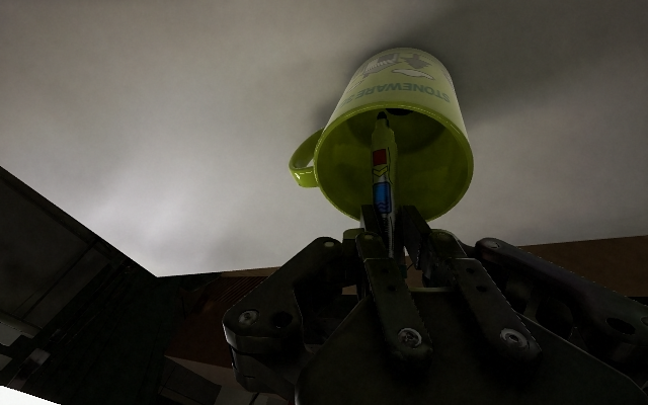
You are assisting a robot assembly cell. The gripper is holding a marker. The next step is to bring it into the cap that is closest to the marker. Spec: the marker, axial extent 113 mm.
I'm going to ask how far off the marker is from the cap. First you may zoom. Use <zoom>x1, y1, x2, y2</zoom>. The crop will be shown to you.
<zoom>320, 60, 430, 170</zoom>
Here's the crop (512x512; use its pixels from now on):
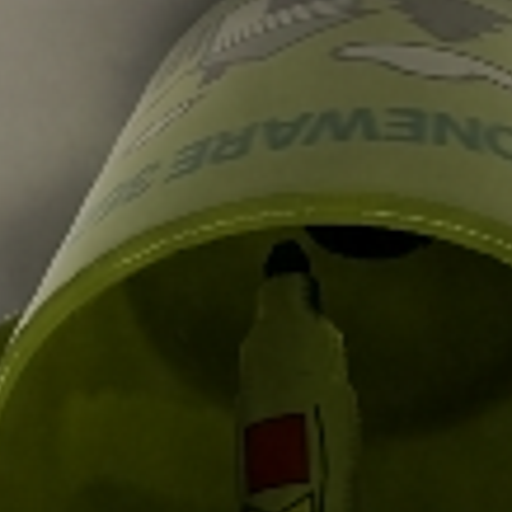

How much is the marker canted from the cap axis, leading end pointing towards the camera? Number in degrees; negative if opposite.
-2

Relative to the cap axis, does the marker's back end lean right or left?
right
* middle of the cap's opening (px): (363, 227)
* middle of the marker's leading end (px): (285, 243)
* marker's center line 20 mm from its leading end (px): (292, 369)
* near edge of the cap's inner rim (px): (372, 198)
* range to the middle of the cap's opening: 19.7 cm
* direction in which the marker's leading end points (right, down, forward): [0.00, -0.98, 0.22]
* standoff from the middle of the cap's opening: 5 mm
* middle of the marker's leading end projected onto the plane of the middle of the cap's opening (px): (293, 212)
